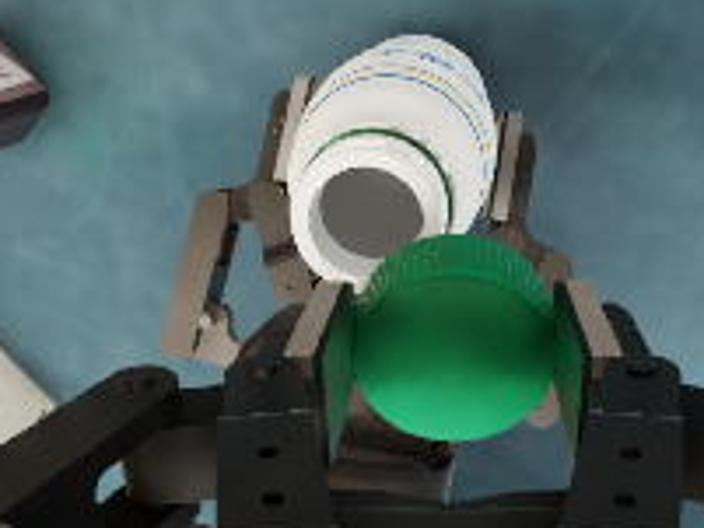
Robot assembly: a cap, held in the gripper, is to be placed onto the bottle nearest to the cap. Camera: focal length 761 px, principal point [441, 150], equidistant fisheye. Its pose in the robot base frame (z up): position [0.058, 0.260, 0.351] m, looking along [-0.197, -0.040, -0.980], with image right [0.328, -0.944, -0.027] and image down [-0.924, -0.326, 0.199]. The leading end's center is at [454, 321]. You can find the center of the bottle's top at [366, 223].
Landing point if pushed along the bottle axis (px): [454, 301]
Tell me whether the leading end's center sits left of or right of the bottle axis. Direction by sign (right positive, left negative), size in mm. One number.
22.9
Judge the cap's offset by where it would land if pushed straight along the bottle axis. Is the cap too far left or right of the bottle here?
right
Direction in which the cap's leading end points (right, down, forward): [0.02, -0.31, 0.95]
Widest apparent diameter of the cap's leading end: 195 px
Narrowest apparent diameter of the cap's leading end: 166 px
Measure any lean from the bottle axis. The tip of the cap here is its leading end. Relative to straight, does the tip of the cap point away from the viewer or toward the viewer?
toward
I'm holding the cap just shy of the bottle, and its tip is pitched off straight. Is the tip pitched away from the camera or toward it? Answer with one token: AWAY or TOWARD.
TOWARD
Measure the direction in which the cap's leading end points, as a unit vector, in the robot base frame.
[0.11, 0.05, -0.99]
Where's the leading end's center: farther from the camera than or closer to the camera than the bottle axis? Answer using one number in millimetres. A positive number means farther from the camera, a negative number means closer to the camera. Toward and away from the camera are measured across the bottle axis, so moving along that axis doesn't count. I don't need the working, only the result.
14.4
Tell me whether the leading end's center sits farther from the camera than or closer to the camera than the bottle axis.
Farther
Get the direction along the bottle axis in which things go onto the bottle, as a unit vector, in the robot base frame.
[0.00, 0.00, -1.00]
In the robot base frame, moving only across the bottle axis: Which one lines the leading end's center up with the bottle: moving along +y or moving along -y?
+y
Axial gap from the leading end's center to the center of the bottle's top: 10.8 mm
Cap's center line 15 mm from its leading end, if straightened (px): [453, 352]
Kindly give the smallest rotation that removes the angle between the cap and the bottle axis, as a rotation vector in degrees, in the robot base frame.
[-3, 6, 0]
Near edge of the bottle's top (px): [379, 148]
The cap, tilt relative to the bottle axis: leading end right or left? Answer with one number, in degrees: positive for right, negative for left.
-2
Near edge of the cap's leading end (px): [474, 234]
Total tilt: 7°
